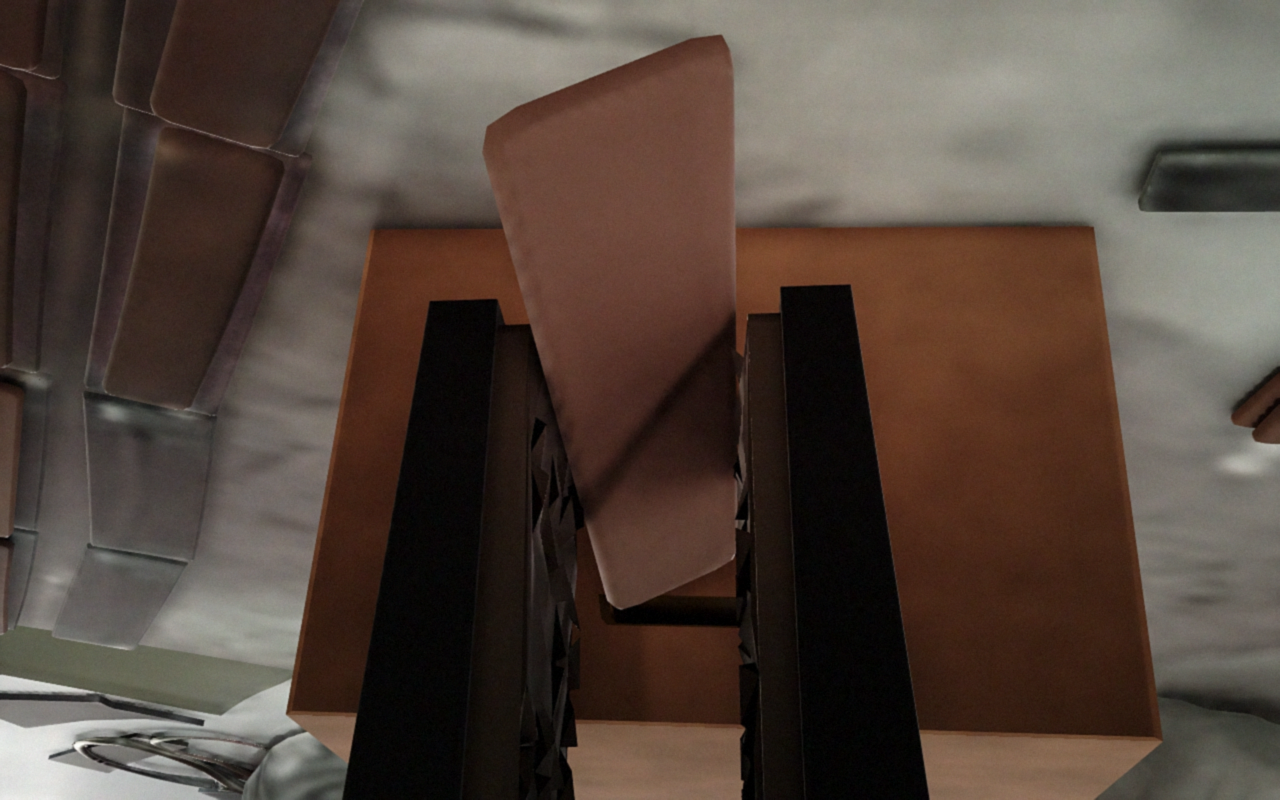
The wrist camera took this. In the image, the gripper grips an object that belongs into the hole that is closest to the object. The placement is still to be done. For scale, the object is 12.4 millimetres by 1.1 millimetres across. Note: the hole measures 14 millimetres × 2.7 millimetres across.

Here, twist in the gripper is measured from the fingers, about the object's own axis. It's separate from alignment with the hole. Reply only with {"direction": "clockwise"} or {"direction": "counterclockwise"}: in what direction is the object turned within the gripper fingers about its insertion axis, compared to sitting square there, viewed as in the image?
{"direction": "counterclockwise"}

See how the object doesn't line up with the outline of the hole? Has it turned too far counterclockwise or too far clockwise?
counterclockwise

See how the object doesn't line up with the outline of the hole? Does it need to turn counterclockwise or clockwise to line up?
clockwise
